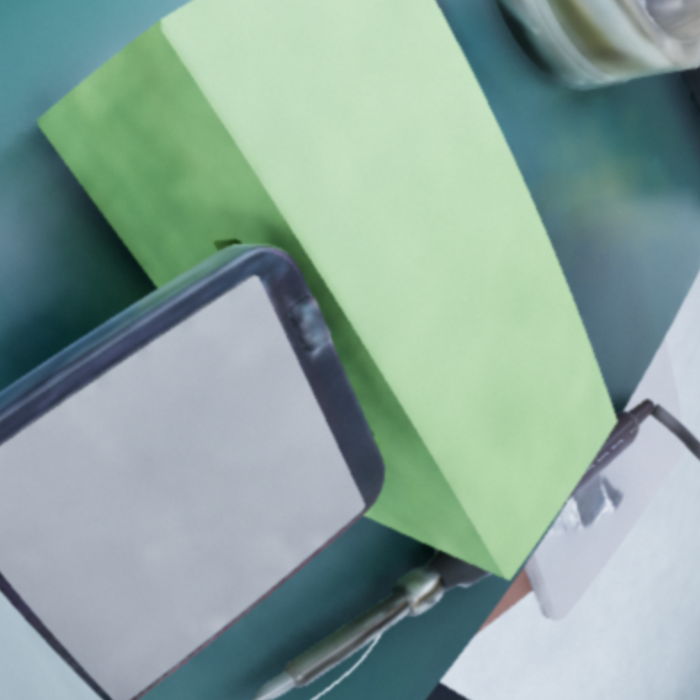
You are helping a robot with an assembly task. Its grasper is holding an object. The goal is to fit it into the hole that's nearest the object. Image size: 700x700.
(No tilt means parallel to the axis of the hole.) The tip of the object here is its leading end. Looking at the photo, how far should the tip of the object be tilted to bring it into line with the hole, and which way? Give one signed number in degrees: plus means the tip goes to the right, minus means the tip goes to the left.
-8.4°
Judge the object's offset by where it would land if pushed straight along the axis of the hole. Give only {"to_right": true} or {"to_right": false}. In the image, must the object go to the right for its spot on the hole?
{"to_right": false}
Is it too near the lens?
Yes
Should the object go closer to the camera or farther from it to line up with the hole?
Farther
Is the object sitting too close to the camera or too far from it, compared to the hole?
Too close
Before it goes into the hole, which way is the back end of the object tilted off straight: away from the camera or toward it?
The back end is tilted 3.5° toward the camera.
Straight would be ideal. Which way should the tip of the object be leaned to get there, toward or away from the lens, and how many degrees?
Toward the lens, 3.5°
